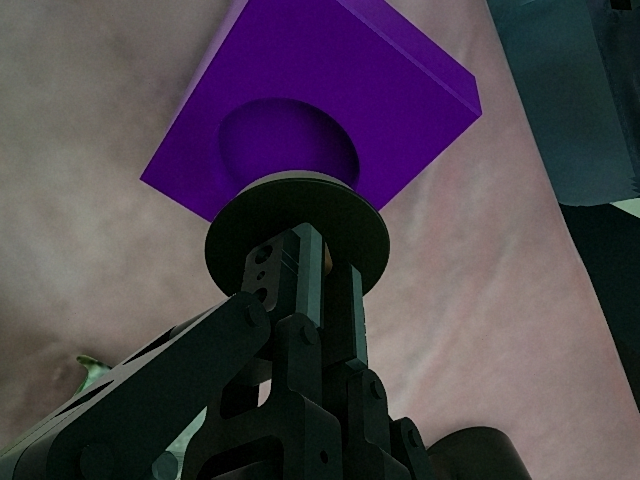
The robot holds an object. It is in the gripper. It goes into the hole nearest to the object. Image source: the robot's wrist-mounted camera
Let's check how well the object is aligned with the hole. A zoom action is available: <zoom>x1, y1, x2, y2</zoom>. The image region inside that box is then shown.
<zoom>180, 0, 560, 380</zoom>
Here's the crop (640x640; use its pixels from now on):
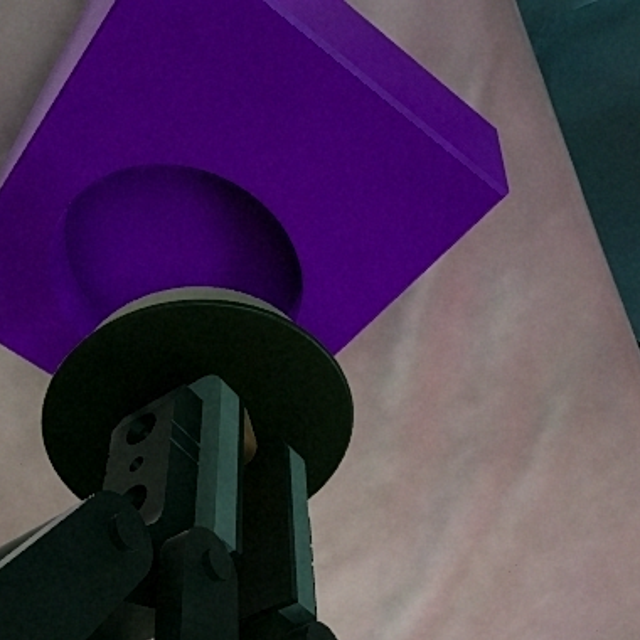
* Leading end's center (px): (197, 388)
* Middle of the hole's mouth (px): (174, 283)
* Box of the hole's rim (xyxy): [49, 164, 302, 384]
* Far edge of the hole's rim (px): (148, 377)
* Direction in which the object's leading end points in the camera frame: [-0.07, -0.64, 0.77]
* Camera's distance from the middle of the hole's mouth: 22.1 cm
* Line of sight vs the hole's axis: 34 deg
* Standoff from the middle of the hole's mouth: 38.6 mm
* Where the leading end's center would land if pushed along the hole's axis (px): (223, 286)
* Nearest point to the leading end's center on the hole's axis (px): (140, 384)
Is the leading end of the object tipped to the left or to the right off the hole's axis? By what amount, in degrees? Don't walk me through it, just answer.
Left, 11 deg
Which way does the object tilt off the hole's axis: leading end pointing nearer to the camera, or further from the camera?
Further
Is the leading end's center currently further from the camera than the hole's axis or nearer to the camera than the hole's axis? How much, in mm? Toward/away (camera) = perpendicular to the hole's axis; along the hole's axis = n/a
Nearer, 3.3 mm
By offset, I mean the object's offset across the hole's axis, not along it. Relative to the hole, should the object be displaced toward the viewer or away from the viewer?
Away from the viewer
